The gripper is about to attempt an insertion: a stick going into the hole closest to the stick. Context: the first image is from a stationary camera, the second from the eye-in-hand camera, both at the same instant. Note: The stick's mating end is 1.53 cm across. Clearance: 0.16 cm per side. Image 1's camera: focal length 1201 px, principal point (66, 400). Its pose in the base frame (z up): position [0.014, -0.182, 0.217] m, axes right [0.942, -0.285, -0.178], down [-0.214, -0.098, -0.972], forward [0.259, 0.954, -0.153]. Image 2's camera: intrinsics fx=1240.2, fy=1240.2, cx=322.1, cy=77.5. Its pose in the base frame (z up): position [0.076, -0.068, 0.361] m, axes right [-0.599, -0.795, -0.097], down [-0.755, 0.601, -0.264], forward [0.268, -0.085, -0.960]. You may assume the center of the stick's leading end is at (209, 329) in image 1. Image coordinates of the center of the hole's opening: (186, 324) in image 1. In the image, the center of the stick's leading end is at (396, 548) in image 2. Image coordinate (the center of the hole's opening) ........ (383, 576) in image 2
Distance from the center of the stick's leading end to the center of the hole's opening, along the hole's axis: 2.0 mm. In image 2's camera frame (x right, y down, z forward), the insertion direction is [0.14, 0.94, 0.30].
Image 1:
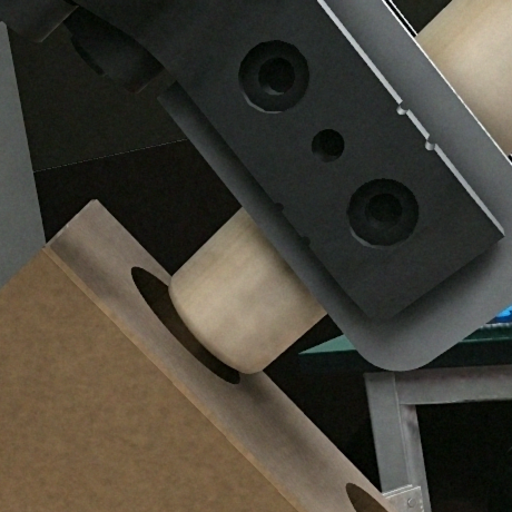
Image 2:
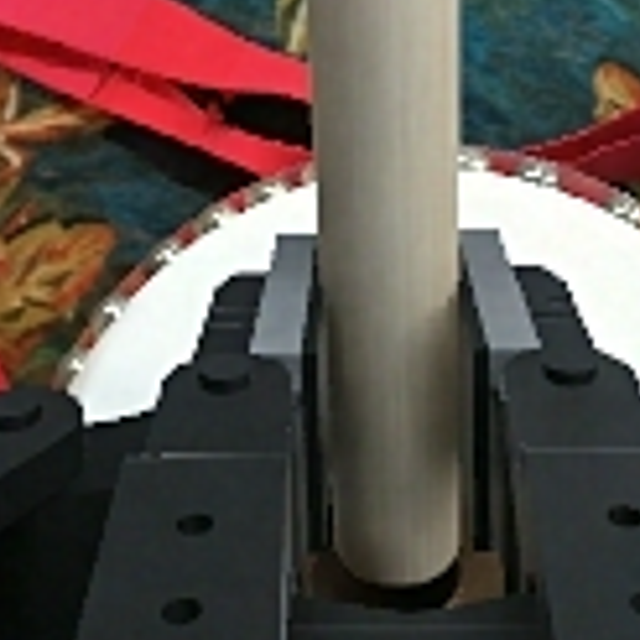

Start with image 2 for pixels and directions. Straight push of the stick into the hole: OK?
No. Swing the stick's rear end 6 degrees left, pivoting on its leading end. Move the stick 2 mm left and 2 mm towards the camera. Then push it straight in.
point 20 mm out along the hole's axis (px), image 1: (315, 206)
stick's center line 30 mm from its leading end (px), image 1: (410, 144)
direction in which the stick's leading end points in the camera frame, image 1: [-0.66, 0.63, 0.40]
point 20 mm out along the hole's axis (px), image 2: (362, 434)
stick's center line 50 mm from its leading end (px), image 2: (386, 167)
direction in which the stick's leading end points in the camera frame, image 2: [0.04, 0.95, 0.32]
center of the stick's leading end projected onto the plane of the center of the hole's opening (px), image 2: (398, 562)
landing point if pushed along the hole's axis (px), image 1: (197, 341)

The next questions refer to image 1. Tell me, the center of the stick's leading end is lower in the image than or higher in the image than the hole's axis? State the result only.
lower

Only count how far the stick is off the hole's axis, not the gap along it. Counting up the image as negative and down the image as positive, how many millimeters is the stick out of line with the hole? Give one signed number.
+2 mm
